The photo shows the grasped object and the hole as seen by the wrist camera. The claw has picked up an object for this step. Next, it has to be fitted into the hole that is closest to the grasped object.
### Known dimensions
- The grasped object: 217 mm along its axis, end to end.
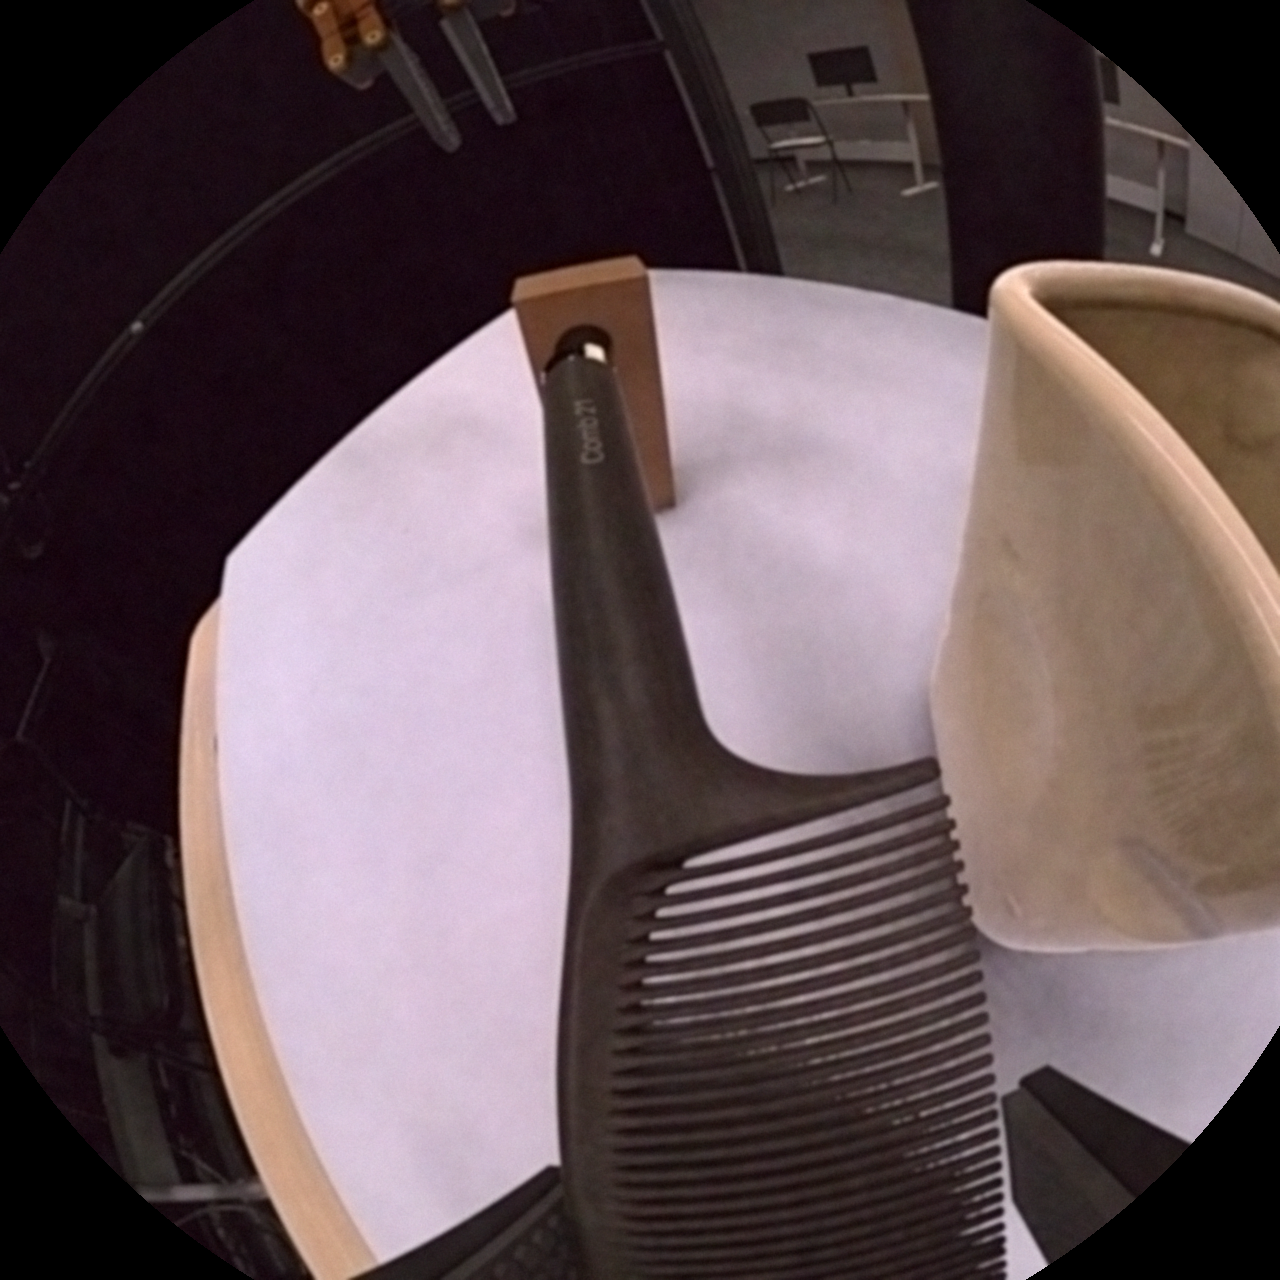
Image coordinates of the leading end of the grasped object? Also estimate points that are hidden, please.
[578, 373]
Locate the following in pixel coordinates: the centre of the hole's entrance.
[584, 351]
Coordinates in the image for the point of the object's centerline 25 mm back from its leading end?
[586, 425]
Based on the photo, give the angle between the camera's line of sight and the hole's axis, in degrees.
21
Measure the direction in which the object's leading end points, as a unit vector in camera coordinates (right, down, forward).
[-0.16, -0.84, 0.52]
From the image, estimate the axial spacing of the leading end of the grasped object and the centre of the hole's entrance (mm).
33.6
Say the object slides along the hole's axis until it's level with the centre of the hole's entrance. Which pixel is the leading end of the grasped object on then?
[573, 332]
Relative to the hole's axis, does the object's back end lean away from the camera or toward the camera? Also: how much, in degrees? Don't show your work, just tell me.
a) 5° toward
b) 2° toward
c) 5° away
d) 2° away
c
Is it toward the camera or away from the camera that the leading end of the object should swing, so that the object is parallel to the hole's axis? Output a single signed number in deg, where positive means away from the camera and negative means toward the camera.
5
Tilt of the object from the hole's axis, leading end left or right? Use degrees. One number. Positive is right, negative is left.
0
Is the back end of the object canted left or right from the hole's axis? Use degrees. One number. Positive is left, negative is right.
0
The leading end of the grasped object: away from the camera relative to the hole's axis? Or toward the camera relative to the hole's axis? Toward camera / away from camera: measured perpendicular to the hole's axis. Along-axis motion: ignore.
toward
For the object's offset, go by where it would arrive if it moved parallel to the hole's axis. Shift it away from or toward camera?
Away
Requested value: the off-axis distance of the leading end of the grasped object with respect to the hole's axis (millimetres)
7.6
